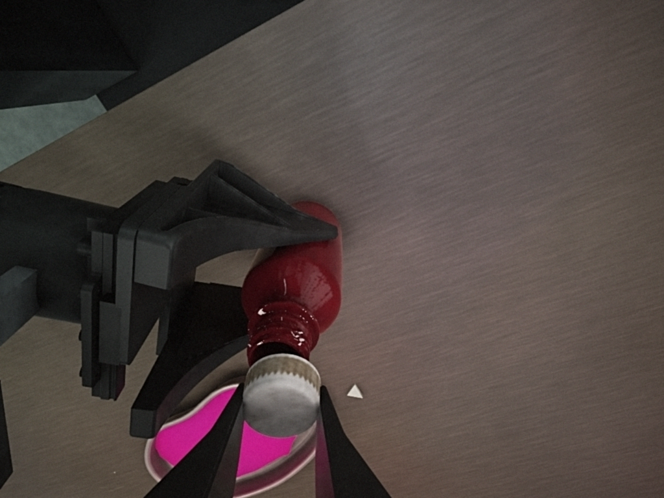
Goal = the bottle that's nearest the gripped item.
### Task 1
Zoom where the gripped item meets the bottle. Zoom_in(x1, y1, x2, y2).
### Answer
zoom_in(190, 310, 320, 440)
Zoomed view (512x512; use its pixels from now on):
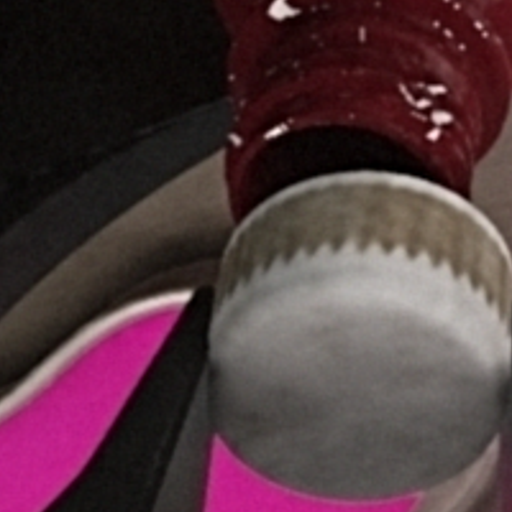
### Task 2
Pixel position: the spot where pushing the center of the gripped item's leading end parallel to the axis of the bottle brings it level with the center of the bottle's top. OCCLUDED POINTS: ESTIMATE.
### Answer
x=377, y=240
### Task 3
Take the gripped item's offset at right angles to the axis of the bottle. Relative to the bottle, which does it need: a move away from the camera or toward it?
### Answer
toward
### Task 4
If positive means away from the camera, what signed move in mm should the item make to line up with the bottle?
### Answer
-3.8 mm
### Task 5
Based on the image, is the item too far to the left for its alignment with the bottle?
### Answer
No
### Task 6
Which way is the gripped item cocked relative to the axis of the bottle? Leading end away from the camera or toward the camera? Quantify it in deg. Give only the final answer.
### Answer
away, 1°
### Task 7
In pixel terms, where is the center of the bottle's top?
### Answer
x=340, y=205
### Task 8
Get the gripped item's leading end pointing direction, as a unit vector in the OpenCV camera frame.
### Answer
[-0.03, -0.42, 0.91]
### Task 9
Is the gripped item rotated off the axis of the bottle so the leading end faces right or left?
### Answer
left
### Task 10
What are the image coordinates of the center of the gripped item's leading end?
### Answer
x=369, y=284
